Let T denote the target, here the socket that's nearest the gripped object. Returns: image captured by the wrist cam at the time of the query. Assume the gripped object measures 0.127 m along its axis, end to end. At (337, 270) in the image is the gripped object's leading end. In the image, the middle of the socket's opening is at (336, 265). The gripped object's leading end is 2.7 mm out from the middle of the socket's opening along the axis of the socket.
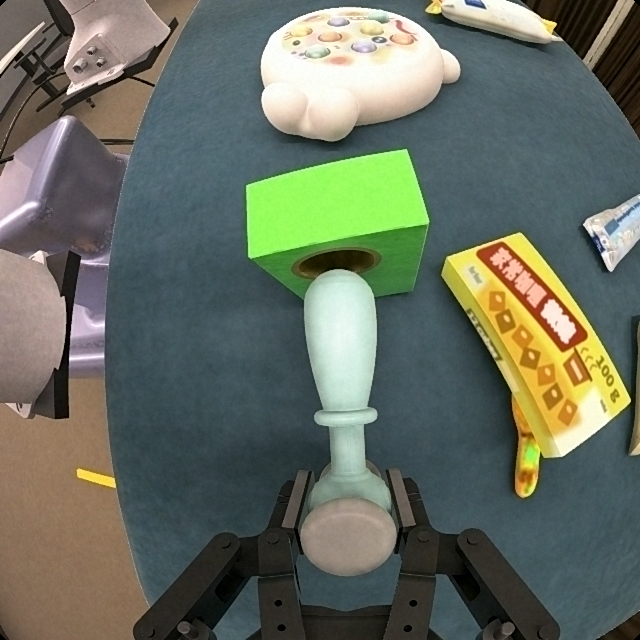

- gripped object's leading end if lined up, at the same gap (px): (337, 270)

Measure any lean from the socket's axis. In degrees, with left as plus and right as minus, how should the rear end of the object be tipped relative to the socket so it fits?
-4°
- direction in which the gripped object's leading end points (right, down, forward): [-0.05, -0.98, 0.20]
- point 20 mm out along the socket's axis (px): (342, 306)

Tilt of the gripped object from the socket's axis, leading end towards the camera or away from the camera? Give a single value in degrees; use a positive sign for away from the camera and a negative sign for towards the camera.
1
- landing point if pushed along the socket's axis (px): (336, 265)
